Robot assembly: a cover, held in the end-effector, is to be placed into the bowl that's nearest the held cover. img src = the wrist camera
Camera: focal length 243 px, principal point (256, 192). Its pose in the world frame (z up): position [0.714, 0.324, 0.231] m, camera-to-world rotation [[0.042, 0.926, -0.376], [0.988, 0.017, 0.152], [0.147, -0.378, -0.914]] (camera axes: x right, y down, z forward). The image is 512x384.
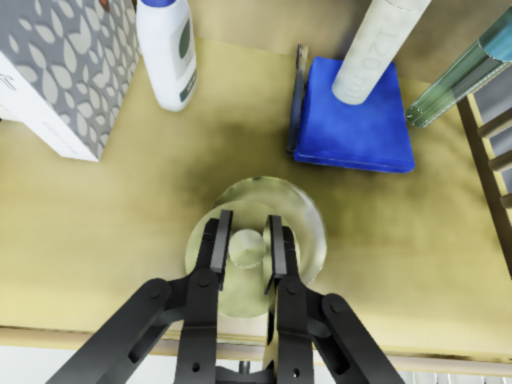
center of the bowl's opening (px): (267, 232)
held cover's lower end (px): (244, 254)
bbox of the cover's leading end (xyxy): [185, 200, 299, 318]
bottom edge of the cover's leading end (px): (242, 318)
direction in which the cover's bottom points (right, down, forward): [-0.11, 0.37, 0.92]
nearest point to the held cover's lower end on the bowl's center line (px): (270, 229)
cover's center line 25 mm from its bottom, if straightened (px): (248, 248)
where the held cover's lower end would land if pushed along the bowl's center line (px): (242, 256)
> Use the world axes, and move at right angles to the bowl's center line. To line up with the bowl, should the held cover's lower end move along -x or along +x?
-x
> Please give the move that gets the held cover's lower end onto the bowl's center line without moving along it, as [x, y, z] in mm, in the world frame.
[-16.8, 18.5, 0.0]
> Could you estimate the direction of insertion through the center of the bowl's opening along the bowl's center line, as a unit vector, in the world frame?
[0.00, 0.00, -1.00]
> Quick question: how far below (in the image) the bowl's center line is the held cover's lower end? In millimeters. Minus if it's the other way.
17.6
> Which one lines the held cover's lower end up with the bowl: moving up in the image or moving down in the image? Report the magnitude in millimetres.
up, 17.6 mm
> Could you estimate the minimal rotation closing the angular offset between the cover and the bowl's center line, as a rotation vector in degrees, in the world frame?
[-2, -1, 0]
